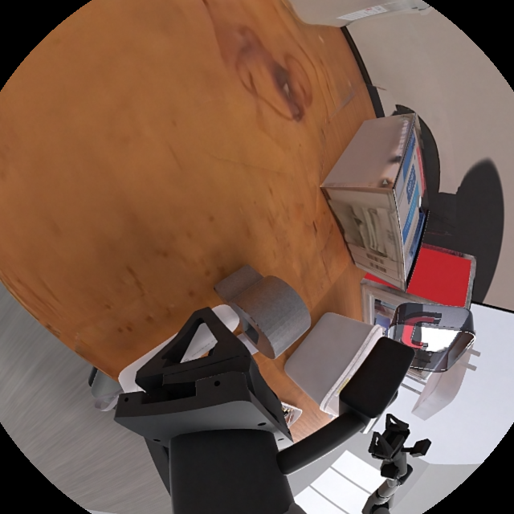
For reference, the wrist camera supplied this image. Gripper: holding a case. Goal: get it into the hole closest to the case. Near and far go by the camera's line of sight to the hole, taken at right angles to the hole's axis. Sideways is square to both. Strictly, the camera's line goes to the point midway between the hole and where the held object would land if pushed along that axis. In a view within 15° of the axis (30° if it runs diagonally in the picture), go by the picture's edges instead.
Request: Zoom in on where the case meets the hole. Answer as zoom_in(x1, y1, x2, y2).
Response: zoom_in(160, 230, 290, 360)
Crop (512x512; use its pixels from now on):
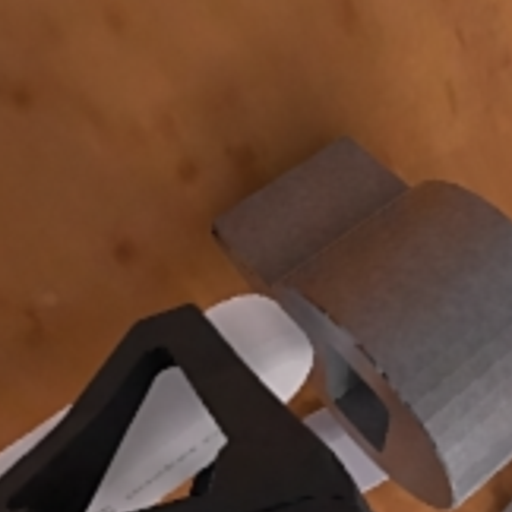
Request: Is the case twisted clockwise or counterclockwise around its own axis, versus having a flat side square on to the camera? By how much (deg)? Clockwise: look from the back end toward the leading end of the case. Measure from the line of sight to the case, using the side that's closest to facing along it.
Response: 20.8° counterclockwise
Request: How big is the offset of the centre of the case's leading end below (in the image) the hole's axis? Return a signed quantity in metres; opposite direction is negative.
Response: -0.0217
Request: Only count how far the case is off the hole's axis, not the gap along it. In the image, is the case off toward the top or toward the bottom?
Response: Top
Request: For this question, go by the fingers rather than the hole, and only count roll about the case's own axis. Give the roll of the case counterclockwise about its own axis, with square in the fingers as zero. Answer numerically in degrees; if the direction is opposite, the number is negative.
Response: -29.5
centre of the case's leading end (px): (295, 326)
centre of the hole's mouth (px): (355, 402)
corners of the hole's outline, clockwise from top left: (325, 337), (391, 410), (382, 457), (327, 395)
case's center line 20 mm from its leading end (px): (223, 380)
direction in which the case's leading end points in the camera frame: [0.74, -0.49, 0.46]
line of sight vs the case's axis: 76.4°
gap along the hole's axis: 0.0013 m
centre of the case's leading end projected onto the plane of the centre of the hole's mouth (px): (299, 323)
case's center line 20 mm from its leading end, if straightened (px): (222, 378)
